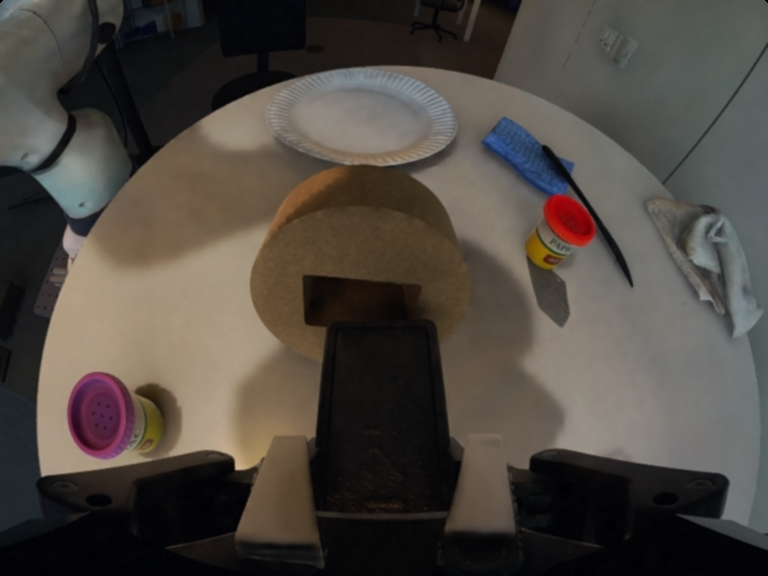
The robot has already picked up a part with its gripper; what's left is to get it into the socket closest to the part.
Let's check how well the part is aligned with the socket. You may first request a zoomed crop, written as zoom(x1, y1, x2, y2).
zoom(210, 190, 570, 550)
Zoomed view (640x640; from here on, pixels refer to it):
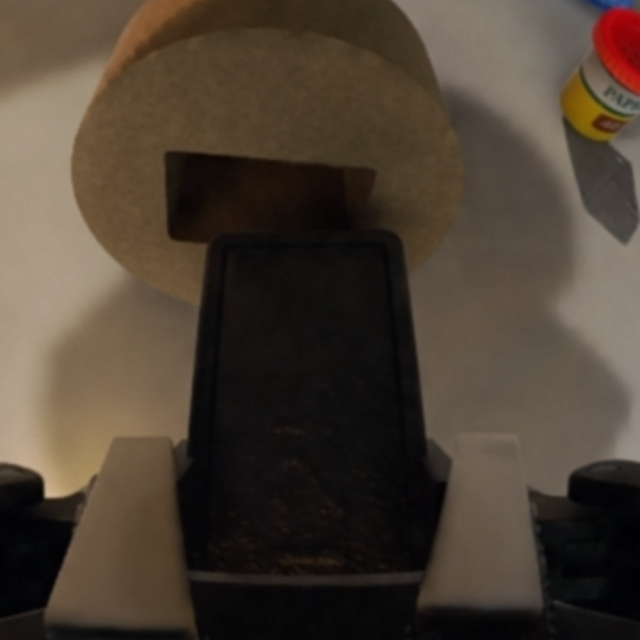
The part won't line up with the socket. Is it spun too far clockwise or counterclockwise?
It's spun 8° too far counterclockwise.
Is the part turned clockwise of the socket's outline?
No.
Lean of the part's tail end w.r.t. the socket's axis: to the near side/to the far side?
Far side
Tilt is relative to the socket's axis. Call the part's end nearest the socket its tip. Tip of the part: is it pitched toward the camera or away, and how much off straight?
Toward, 5°
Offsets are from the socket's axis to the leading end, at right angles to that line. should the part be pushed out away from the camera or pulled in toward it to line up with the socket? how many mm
pulled in toward the camera, 9.6 mm
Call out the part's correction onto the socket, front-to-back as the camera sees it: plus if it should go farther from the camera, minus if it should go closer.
-9.6 mm
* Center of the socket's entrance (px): (265, 207)
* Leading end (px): (305, 259)
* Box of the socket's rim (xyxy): [164, 149, 378, 255]
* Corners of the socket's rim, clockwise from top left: (164, 149), (378, 168), (352, 255), (168, 240)
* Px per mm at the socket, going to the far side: 2.5
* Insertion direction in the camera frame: [-0.02, -0.68, 0.74]
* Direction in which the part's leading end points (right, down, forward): [-0.01, -0.74, 0.67]
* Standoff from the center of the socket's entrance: 10.7 mm
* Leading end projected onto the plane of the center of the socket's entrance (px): (304, 230)
